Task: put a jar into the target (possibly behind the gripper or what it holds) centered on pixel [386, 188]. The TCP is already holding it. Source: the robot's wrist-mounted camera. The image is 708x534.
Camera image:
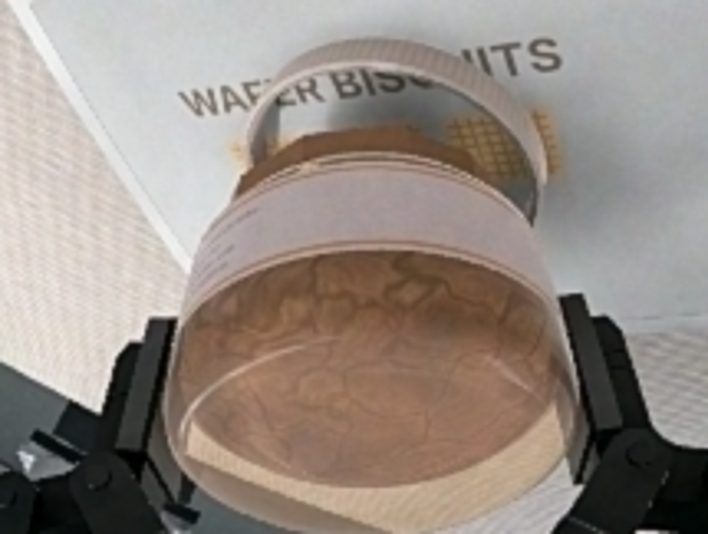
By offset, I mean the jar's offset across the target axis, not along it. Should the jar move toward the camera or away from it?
toward
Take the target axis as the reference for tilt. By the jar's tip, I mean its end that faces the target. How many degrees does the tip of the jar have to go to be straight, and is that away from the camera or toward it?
11°, toward the camera
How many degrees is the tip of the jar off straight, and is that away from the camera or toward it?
11°, away from the camera
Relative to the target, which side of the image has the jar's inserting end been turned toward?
Left
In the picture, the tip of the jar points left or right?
left
